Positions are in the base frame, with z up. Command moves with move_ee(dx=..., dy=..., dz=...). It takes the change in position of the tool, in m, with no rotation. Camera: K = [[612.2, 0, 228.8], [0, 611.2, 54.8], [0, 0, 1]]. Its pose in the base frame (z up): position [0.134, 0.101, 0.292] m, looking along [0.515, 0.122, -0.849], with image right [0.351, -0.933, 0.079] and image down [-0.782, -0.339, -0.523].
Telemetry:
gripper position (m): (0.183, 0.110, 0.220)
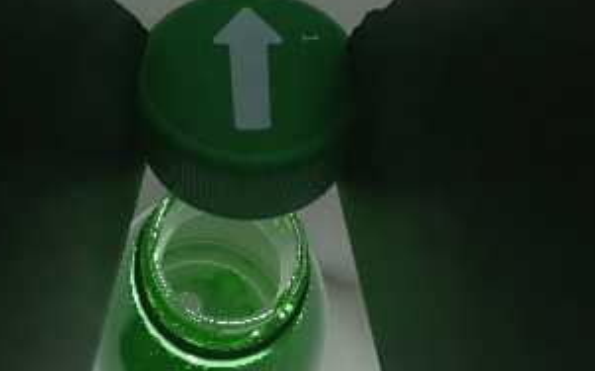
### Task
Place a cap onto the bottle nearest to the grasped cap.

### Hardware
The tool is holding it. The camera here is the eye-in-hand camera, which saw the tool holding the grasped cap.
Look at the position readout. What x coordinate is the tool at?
0.183 m
